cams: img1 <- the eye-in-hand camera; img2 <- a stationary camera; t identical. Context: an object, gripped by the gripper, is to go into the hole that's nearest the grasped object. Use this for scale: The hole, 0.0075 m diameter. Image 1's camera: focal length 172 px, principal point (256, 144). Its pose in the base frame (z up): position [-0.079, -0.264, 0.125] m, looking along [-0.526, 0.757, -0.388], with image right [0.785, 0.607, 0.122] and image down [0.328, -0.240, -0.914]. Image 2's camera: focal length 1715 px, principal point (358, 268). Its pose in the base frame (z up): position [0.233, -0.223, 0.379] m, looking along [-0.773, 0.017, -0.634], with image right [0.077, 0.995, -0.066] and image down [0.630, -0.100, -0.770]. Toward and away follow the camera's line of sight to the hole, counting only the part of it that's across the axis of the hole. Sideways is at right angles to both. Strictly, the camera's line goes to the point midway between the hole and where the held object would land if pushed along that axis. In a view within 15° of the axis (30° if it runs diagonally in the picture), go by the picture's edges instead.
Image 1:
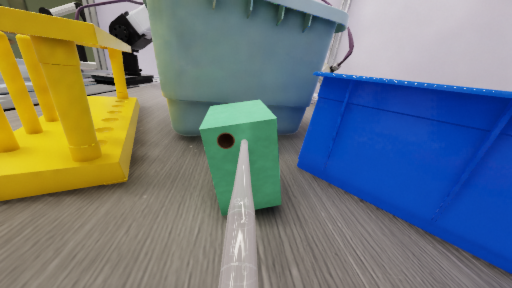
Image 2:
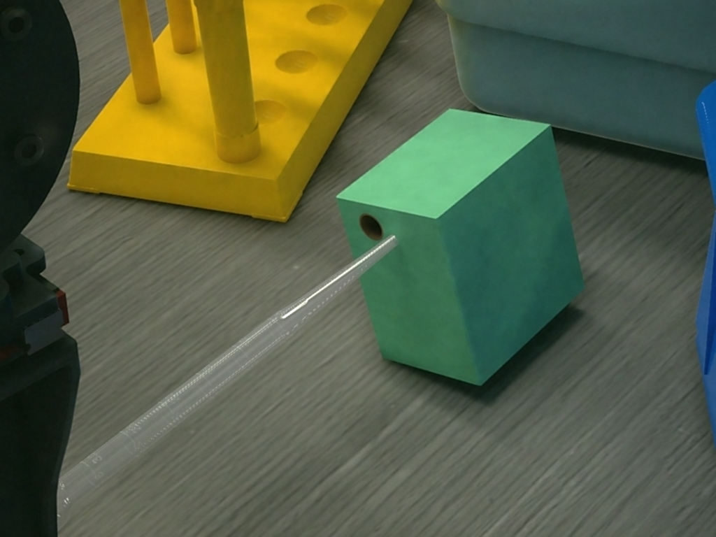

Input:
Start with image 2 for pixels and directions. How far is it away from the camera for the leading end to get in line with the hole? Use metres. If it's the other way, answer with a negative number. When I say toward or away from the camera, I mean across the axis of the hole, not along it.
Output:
0.0059

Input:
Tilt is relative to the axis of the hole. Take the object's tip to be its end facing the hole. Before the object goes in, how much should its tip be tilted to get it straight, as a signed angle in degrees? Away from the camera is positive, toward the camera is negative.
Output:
+7°

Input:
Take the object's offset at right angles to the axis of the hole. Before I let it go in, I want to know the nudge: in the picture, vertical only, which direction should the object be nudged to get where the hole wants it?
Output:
Up

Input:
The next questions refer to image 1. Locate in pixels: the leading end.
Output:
(244, 142)

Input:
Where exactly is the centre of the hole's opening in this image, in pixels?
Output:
(225, 140)

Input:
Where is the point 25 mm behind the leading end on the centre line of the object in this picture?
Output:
(243, 173)

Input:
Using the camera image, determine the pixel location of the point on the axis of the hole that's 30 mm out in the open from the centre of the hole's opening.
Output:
(224, 176)

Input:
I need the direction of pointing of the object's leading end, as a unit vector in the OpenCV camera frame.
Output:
[-0.04, -0.46, 0.89]

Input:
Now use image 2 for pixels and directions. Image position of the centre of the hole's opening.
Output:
(371, 227)

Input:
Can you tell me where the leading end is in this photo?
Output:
(394, 239)

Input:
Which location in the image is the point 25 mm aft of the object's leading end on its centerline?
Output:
(328, 290)

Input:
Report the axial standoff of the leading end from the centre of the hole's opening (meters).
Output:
0.0009

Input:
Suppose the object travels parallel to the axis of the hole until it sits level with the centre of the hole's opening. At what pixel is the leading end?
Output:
(396, 237)

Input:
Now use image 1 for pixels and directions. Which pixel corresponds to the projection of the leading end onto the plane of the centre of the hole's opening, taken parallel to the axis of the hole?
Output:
(244, 141)

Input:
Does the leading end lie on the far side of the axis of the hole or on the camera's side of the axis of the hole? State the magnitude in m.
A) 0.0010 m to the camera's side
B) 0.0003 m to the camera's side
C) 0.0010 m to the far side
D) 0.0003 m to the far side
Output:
C
